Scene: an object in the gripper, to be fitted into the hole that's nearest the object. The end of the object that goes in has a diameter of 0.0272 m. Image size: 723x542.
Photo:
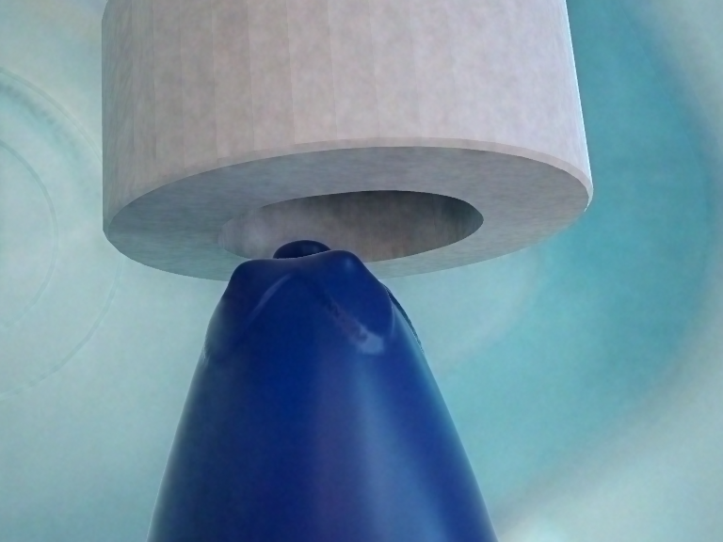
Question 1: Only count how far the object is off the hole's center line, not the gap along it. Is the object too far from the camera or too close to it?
Too far from the camera, by 3.6 mm.
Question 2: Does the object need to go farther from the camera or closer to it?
Closer to the camera, by 3.6 mm.
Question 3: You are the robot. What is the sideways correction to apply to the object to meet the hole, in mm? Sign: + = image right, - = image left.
+5.5 mm
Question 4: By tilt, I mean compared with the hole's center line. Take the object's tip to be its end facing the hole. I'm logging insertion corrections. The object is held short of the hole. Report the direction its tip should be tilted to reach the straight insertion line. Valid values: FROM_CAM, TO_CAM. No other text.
TO_CAM
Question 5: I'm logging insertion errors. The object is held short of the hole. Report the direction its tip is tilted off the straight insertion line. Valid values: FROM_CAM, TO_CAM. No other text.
FROM_CAM
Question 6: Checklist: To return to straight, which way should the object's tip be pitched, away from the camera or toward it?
The tip should be pitched 14° toward the camera.
